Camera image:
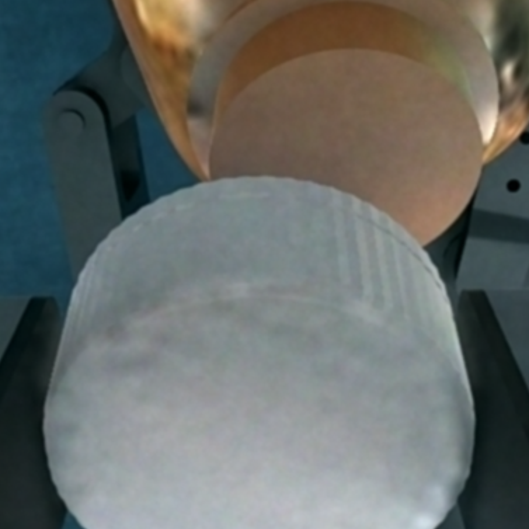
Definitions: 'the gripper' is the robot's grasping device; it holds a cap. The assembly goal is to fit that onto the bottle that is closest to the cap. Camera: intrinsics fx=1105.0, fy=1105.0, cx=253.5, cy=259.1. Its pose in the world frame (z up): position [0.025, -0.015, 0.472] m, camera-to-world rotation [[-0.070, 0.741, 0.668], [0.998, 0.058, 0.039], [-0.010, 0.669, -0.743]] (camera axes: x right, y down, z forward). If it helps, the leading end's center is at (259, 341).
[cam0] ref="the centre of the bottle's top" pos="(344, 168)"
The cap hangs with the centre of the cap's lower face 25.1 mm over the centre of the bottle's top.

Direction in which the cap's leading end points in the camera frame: [0.01, -0.56, 0.83]
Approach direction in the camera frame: [0.01, -0.67, 0.74]
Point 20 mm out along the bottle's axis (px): (353, 286)
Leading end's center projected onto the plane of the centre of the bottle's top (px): (260, 187)
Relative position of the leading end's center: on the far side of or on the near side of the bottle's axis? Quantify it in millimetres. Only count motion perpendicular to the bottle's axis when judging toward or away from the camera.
2 mm to the far side
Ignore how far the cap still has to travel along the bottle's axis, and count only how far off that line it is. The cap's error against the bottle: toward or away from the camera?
Away
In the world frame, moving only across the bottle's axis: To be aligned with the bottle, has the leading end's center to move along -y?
No
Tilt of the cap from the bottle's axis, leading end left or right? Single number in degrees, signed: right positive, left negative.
-1
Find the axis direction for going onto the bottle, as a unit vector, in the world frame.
[0.00, 0.00, -1.00]
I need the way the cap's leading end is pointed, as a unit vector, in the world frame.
[0.14, 0.01, -0.99]
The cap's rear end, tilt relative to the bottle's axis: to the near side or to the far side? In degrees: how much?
8 degrees to the near side
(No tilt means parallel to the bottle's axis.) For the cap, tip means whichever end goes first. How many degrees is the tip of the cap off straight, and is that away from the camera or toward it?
8°, away from the camera
